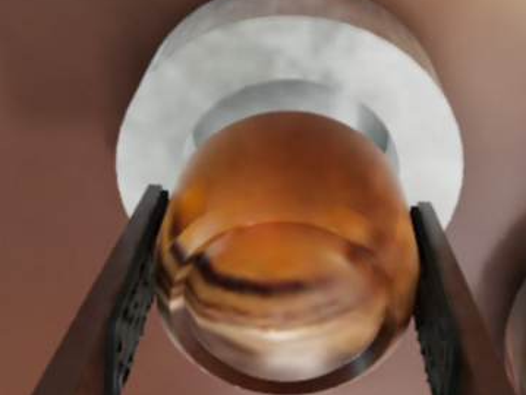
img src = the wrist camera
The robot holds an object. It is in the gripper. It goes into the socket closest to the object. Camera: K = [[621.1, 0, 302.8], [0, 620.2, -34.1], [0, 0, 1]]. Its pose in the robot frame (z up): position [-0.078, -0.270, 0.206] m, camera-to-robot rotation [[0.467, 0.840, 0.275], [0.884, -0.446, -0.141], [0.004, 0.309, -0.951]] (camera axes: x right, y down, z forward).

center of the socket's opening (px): (289, 176)
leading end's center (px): (289, 201)
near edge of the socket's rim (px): (292, 78)
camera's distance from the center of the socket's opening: 21.7 cm
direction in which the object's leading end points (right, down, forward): [0.01, -0.32, 0.95]
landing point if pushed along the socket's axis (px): (290, 160)
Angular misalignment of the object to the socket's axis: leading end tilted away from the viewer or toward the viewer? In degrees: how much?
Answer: toward, 1°
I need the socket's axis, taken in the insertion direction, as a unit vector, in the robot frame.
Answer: [0.00, 0.00, -1.00]
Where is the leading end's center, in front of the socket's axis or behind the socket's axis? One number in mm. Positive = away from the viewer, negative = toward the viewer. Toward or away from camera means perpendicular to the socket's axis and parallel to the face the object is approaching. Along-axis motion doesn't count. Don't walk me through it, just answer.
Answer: -6.3
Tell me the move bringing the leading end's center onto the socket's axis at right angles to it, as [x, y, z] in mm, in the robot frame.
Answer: [5.4, -3.2, 0.0]
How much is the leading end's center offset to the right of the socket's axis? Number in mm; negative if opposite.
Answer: 0.1
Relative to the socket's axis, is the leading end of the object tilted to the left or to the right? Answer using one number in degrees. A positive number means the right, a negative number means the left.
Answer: 1
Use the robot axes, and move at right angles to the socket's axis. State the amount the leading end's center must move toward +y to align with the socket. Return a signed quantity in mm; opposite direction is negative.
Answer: -3.2
